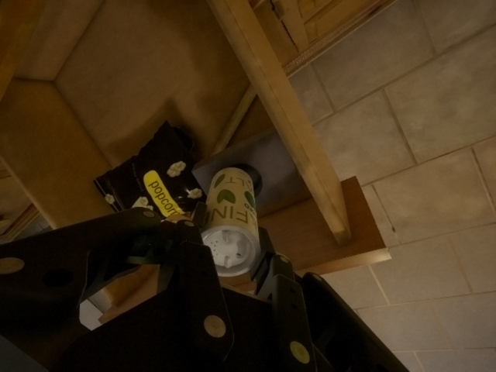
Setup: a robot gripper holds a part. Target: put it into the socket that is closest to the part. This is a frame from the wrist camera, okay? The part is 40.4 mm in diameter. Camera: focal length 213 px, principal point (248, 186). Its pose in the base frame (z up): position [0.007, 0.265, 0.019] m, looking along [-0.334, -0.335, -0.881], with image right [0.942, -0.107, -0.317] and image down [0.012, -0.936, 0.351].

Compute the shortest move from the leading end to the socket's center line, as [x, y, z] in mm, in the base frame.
[7.3, -3.6, -3.1]
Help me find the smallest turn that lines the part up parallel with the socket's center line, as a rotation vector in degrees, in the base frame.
[0, 1, 0]
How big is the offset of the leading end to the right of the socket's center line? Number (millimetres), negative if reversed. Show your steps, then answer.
Leading end at (232, 185), socket at (240, 184)
Gap along the axis ≈ 9.2 mm
Pushed straight in, it lands at (232, 182)
Its miss has a component of 8.1 px to the left
Scale that way ≈ 0.98 px/mm
Offset = 8.1 / 0.98 = 8.3 mm
Answer: -8.3
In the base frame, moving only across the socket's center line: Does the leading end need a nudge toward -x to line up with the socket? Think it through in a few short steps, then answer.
Move to the right ≈ 8.3 mm, along [0.92, -0.13, -0.36]
Move further from the camera ≈ 2.5 mm, along [-0.16, -0.99, -0.05]
x: 8.3 × 0.92 + 2.5 × -0.16 = 7.2 mm
Answer: no
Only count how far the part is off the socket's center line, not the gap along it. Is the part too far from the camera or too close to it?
Too close to the camera, by 2.5 mm.
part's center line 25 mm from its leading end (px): (231, 198)
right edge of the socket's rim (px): (262, 184)
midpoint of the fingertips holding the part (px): (227, 227)
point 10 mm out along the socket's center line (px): (240, 188)
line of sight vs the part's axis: 26 deg
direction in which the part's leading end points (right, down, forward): [-0.03, -0.44, 0.90]
